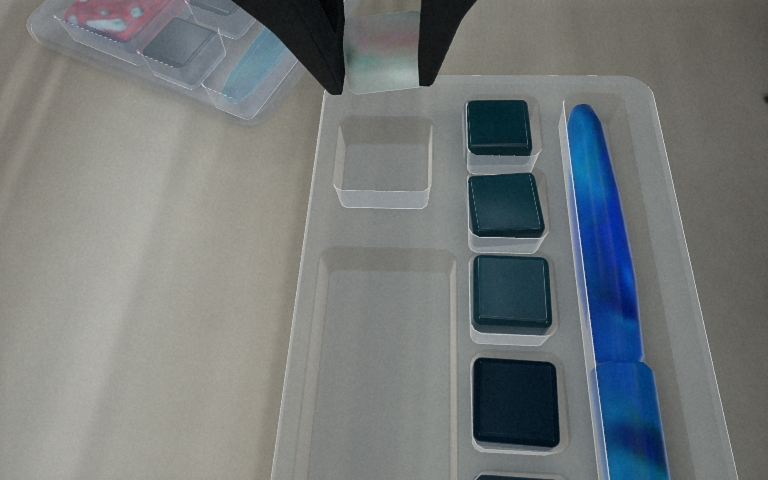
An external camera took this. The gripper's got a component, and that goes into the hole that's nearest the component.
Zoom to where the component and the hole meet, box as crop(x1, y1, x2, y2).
crop(270, 0, 540, 270)
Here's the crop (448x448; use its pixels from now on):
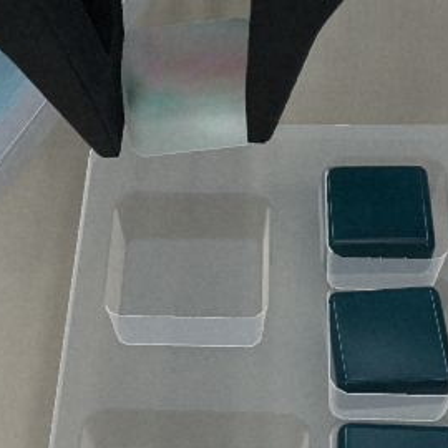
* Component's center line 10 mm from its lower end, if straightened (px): (191, 60)
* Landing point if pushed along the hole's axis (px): (202, 232)
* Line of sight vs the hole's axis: 37 deg
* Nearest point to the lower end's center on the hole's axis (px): (178, 132)
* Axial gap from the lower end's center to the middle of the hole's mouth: 30.1 mm
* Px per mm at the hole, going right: 5.5
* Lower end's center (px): (195, 111)

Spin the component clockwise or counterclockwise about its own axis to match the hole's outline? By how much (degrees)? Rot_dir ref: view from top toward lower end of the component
Clockwise, 9 deg
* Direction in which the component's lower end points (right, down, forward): [0.06, 0.48, 0.88]

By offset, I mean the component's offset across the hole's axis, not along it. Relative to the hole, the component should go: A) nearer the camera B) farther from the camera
A

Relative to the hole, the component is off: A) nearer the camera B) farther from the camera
B
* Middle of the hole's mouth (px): (188, 252)
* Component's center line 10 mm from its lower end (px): (191, 60)
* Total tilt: 1 deg
